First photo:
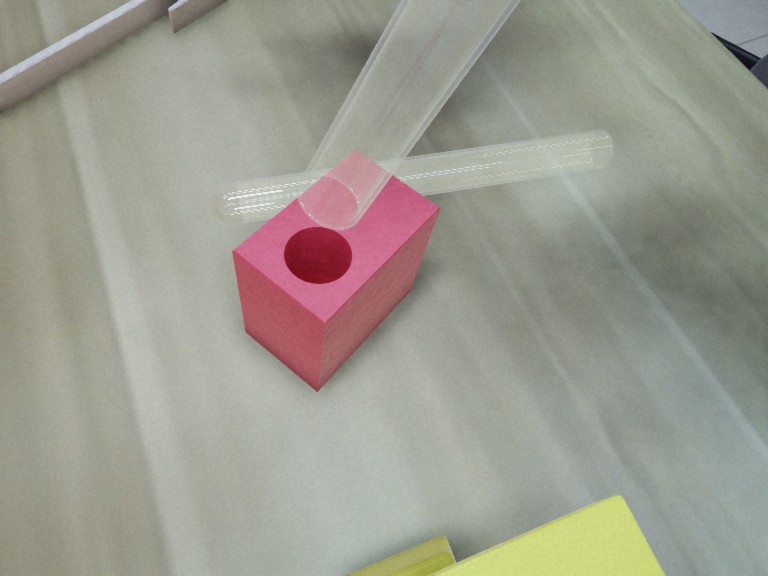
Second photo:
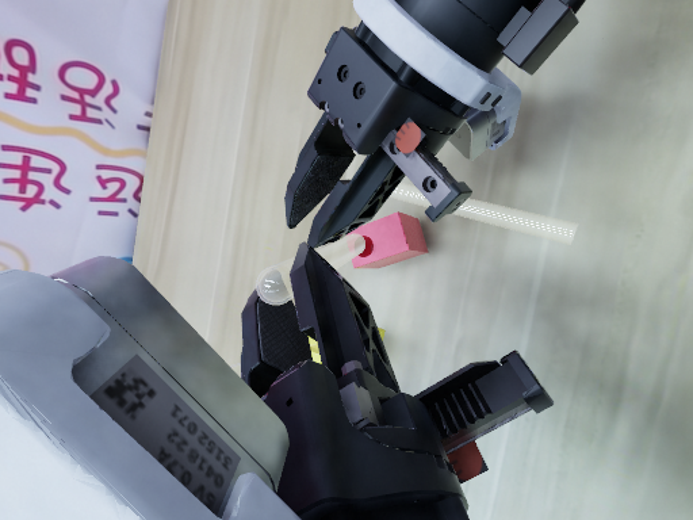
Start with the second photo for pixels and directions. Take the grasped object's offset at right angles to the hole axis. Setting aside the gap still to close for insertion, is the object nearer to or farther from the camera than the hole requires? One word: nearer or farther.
nearer
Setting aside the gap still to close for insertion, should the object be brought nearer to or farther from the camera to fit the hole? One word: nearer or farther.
farther
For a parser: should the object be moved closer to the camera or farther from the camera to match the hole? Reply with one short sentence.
It should be moved farther from the camera.
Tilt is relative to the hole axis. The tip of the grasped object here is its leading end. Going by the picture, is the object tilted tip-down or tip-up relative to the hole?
tip-up
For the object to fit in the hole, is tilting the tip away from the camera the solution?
No
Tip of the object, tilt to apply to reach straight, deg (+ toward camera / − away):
18°
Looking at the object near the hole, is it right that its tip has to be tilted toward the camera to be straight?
Yes
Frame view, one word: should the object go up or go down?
down
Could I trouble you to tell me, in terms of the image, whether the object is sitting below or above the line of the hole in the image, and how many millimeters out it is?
Above, 1 mm
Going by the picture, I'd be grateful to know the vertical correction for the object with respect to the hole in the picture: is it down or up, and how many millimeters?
Down, 1 mm
